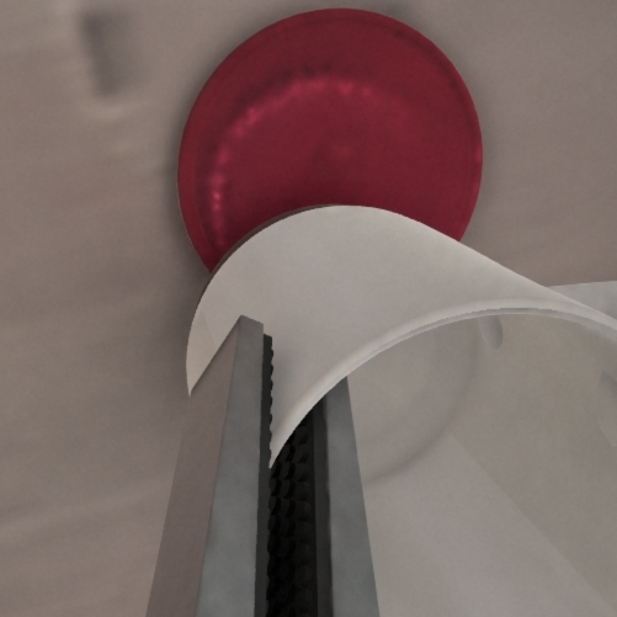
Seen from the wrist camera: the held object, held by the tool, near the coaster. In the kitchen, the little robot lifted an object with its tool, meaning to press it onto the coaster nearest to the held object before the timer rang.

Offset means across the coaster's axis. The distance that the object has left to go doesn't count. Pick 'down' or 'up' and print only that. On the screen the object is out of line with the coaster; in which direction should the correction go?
up
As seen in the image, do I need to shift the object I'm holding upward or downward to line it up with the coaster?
upward
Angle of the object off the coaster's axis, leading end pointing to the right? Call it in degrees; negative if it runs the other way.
+1
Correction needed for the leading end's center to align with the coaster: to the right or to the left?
right
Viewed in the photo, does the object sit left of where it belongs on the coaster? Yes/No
Yes
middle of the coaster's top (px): (334, 176)
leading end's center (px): (323, 336)
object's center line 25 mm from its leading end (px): (348, 367)
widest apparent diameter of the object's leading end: 269 px
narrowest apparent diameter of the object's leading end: 244 px
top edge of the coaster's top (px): (341, 6)
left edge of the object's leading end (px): (190, 343)
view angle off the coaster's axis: 19°
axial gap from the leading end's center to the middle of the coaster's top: 12.3 mm
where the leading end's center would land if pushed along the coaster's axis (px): (312, 323)
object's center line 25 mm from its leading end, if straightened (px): (349, 367)
